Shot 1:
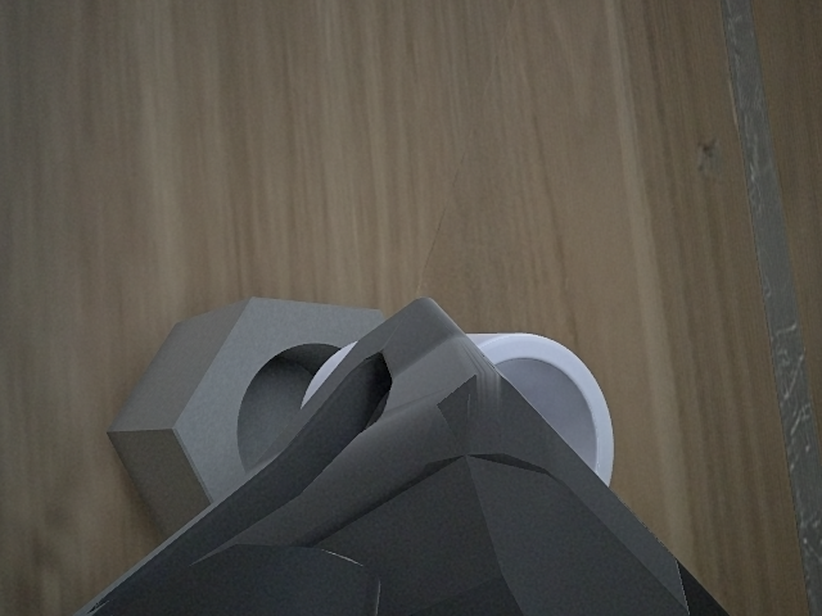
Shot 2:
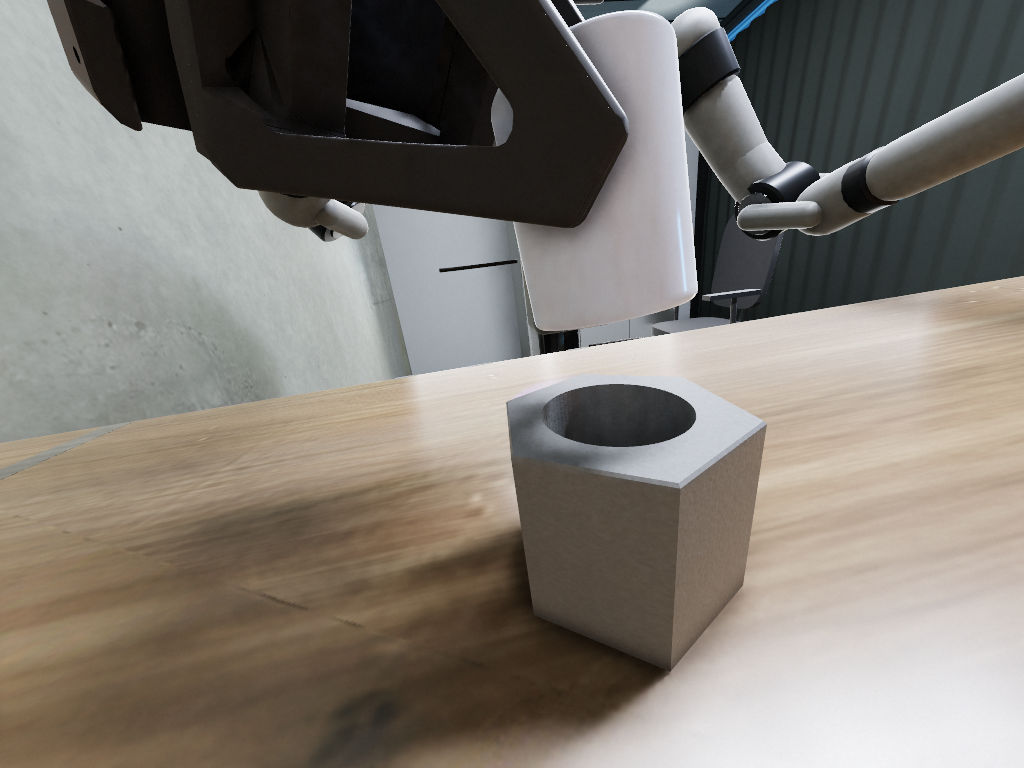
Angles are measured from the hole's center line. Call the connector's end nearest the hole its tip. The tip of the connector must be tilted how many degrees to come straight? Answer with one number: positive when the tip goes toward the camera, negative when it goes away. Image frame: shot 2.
-2°
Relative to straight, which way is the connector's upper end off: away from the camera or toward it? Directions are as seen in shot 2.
Its upper end is off away from the camera.
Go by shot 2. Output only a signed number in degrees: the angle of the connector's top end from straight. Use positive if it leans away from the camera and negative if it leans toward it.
2
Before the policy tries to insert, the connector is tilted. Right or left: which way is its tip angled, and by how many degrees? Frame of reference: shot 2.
Right, 7 degrees
